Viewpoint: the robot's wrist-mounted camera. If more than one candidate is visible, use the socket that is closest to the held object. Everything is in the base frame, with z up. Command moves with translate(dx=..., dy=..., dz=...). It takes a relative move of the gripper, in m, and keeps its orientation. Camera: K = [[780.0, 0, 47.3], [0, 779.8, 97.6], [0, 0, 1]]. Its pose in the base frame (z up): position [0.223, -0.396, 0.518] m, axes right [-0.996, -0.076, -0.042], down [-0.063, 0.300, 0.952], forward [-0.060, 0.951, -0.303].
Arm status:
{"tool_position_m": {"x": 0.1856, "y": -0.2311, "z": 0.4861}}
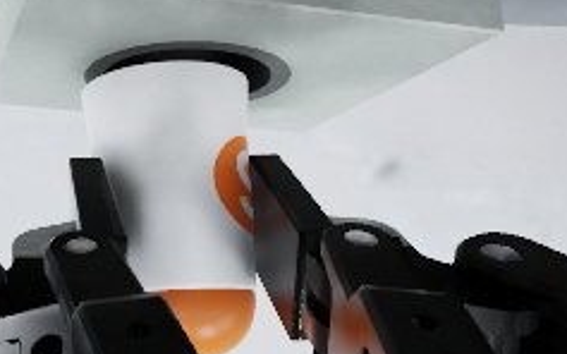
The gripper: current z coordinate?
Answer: 0.4861 m
